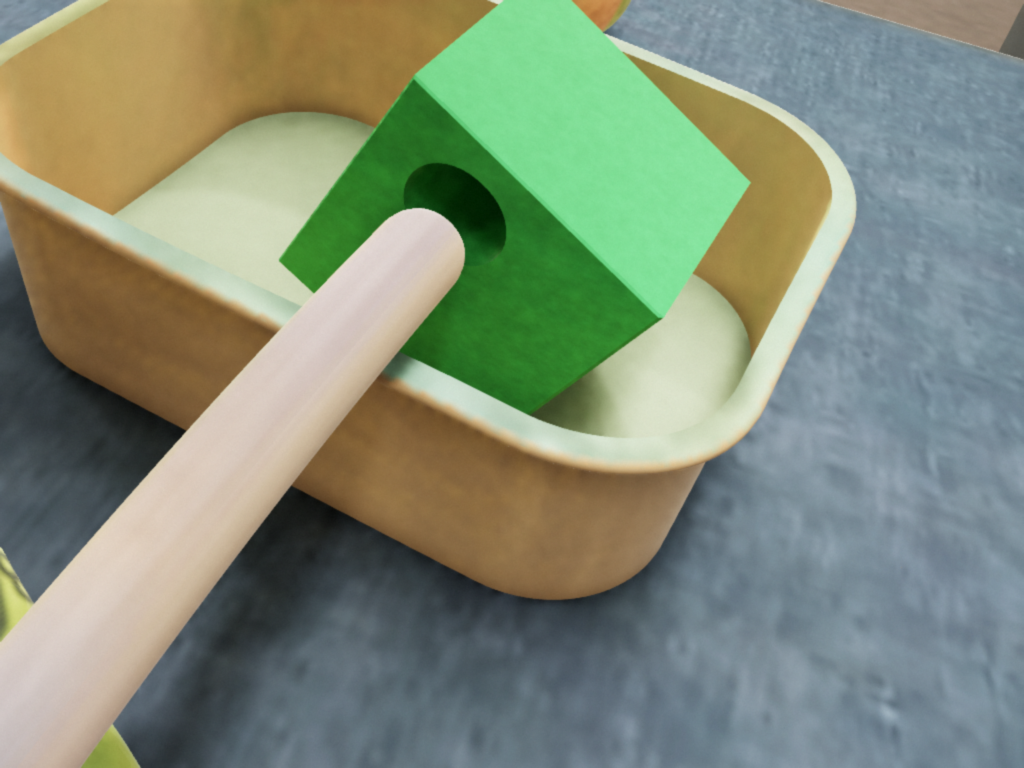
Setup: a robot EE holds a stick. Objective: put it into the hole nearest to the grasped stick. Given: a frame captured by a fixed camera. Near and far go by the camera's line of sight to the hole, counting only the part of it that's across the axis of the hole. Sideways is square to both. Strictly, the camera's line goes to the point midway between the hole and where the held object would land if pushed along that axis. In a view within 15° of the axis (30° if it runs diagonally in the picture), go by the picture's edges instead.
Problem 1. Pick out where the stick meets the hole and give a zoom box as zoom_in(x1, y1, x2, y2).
zoom_in(190, 40, 590, 440)
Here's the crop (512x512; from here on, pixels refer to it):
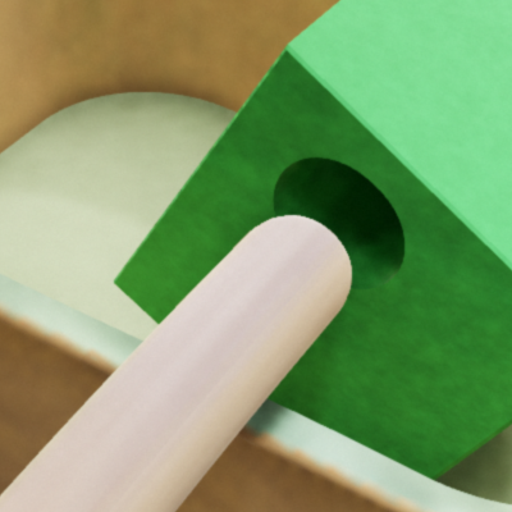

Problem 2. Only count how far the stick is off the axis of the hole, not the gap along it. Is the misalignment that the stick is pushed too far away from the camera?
No

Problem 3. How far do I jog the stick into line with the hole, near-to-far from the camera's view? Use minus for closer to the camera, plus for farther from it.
+4.4 mm

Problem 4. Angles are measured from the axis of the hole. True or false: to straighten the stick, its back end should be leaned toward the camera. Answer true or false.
false

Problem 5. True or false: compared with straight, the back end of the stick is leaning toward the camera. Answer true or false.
true

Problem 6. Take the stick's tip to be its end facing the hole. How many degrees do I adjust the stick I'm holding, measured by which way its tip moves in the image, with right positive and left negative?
3°

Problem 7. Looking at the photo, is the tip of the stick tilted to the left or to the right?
To the left.

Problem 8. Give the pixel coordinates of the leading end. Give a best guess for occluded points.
[310, 253]

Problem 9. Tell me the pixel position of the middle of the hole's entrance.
[338, 225]

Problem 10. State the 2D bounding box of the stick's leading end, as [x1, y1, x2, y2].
[266, 209, 356, 295]

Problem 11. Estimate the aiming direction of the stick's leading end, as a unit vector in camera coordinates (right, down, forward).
[0.39, -0.61, 0.69]

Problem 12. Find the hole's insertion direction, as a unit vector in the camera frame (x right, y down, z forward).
[0.46, -0.61, 0.65]

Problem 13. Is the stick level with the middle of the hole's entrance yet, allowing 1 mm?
no

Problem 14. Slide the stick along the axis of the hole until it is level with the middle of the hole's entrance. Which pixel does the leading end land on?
[353, 208]
